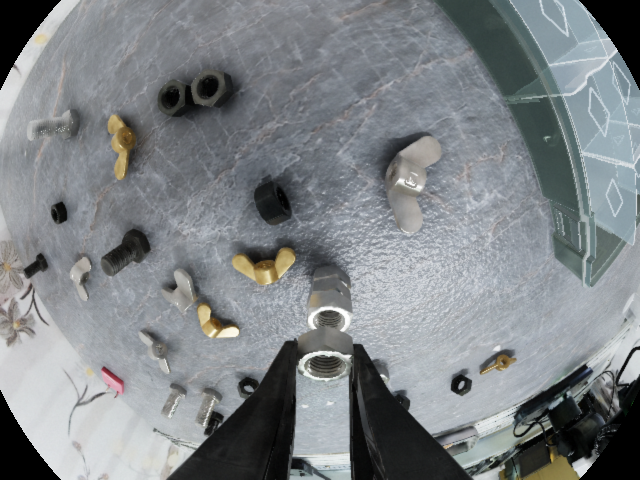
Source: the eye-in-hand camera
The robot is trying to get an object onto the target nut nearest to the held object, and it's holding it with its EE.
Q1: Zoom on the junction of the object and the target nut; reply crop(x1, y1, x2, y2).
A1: crop(270, 250, 410, 390)
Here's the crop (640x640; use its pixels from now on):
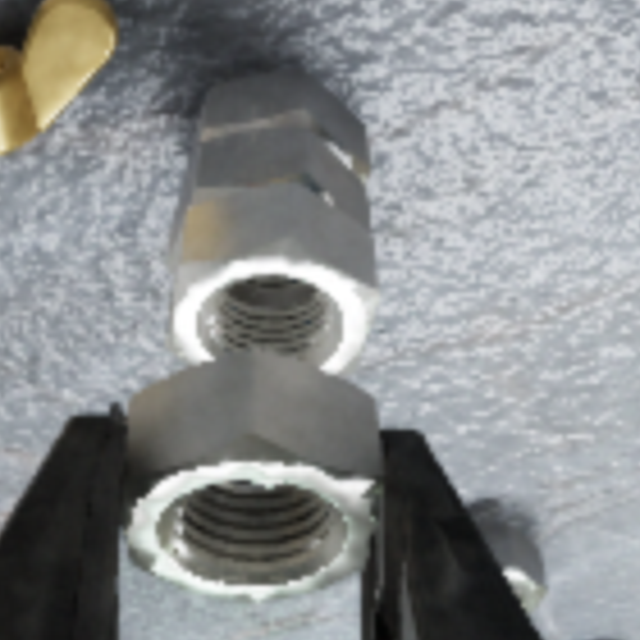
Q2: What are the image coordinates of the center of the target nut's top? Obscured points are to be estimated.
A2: (268, 328)
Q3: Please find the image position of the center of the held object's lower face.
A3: (252, 434)
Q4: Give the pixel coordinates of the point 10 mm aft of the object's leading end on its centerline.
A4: (252, 512)
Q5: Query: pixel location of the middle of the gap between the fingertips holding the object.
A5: (252, 480)
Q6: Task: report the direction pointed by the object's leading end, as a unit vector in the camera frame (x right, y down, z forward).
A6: [0.02, -0.40, 0.92]
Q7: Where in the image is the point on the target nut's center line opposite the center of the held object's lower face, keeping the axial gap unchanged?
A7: (265, 465)
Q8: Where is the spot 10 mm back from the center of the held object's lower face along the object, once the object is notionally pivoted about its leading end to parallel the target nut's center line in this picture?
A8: (249, 512)
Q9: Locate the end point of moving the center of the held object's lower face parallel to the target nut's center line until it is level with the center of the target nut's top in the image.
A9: (258, 297)
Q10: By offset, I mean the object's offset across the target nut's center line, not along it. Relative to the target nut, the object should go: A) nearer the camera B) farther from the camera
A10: B
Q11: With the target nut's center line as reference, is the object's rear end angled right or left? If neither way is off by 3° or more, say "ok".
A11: ok
